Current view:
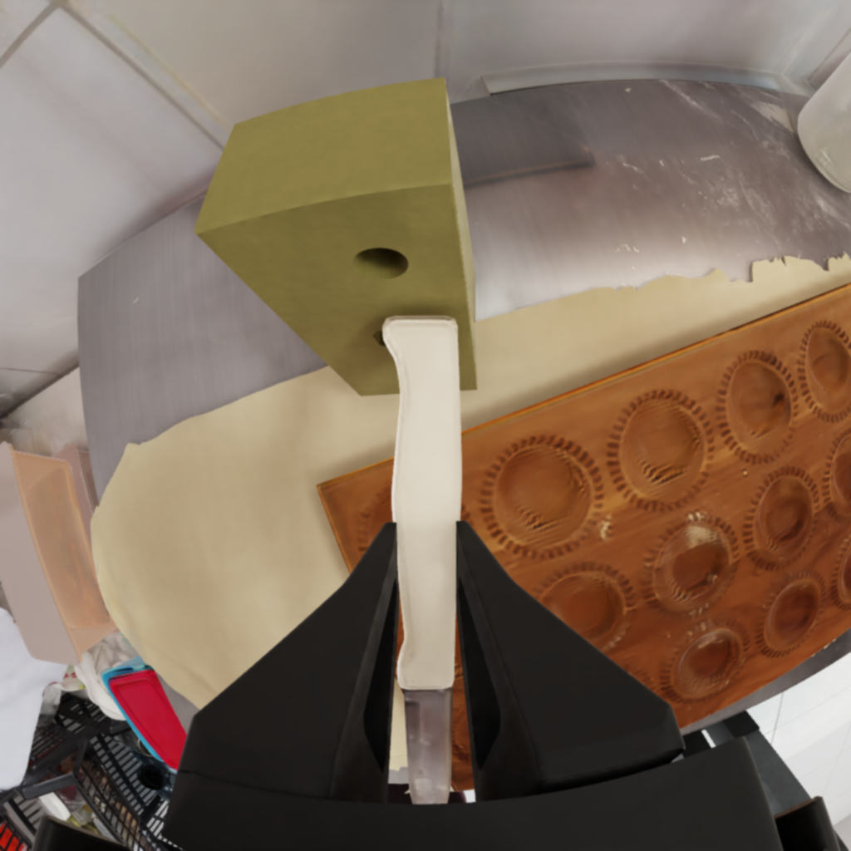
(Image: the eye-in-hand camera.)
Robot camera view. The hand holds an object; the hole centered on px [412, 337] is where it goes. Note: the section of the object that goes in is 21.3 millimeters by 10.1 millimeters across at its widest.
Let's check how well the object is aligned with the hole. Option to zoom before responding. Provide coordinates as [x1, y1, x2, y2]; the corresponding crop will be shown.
[220, 230, 590, 600]
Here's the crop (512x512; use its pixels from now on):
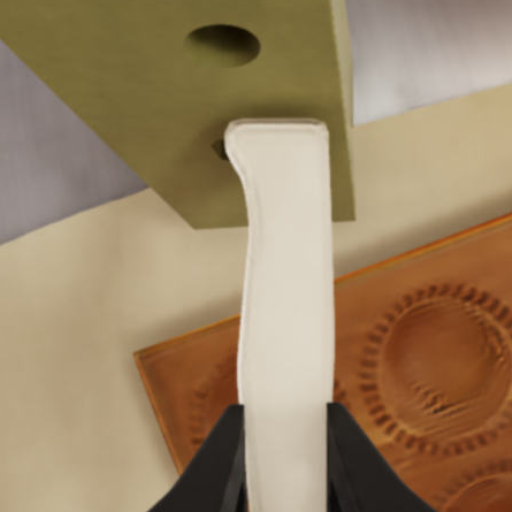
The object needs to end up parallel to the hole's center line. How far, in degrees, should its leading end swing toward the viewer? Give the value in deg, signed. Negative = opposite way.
-8
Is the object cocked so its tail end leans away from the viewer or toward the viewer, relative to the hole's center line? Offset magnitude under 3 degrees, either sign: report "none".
away
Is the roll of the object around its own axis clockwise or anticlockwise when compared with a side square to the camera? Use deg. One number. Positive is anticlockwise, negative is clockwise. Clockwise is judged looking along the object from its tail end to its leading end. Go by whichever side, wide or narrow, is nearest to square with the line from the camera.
-1
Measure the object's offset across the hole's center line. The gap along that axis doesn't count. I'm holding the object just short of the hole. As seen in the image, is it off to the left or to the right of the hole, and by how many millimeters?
To the right, 2.7 mm
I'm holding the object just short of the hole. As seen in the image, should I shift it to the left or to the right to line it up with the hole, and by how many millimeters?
To the left, 2.7 mm
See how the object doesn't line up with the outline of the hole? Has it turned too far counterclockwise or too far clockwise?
clockwise
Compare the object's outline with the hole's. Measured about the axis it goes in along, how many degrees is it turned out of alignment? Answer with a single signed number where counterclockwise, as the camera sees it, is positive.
-10 degrees
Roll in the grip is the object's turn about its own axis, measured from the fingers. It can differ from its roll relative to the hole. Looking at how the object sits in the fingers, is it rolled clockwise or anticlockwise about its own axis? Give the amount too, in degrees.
clockwise, 1 degree
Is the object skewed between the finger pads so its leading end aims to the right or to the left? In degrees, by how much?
right, 1 degree
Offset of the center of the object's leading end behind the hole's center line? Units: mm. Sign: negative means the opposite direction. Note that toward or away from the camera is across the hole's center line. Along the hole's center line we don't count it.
-16.3
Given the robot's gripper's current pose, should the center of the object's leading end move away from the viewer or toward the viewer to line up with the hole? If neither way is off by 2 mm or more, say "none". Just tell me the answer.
away
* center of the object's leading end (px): (278, 123)
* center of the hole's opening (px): (265, 148)
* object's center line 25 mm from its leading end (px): (278, 244)
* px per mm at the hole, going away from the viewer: 1.8
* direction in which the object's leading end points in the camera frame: [0.00, -1.00, 0.09]
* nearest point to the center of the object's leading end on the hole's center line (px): (265, 155)
